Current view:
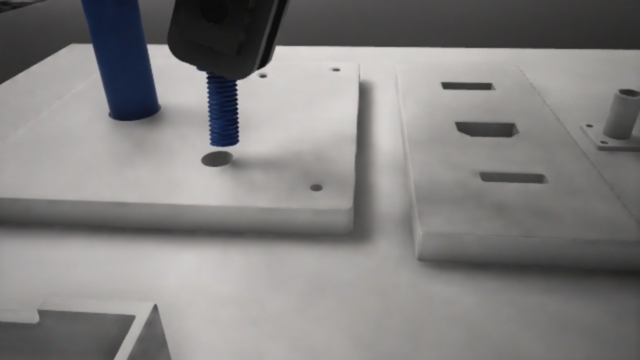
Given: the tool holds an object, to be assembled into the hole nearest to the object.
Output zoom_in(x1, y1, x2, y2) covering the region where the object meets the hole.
zoom_in(140, 40, 290, 190)
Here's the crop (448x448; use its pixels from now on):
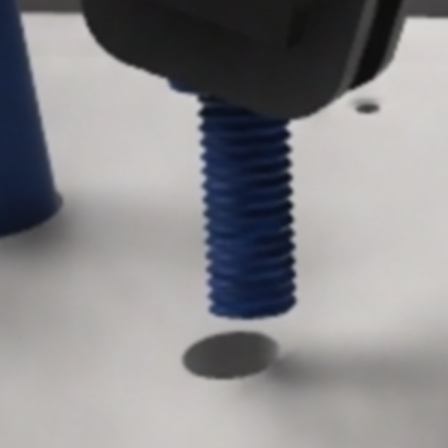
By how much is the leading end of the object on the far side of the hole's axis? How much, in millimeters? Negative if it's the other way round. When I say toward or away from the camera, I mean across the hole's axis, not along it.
-1.0
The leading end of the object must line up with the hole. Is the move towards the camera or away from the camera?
away
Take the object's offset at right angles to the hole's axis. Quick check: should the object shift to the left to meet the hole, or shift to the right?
It should shift to the left.
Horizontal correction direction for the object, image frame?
left
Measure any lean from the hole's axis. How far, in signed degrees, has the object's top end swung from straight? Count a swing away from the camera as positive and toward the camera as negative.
+12°
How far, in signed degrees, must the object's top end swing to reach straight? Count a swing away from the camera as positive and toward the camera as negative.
-12°
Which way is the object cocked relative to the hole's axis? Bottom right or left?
left
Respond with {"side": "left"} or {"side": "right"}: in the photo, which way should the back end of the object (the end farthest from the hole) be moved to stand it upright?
{"side": "left"}
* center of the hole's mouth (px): [231, 353]
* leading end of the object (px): [252, 308]
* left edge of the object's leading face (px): [207, 310]
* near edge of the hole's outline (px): [234, 377]
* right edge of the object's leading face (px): [297, 306]
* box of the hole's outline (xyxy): [184, 331, 279, 377]
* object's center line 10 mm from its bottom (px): [248, 202]
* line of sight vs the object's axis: 75°
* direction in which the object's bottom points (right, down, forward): [-0.02, 0.94, 0.33]
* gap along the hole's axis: 5.0 mm
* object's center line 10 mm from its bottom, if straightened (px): [239, 210]
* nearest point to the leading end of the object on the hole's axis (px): [225, 307]
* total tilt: 13°
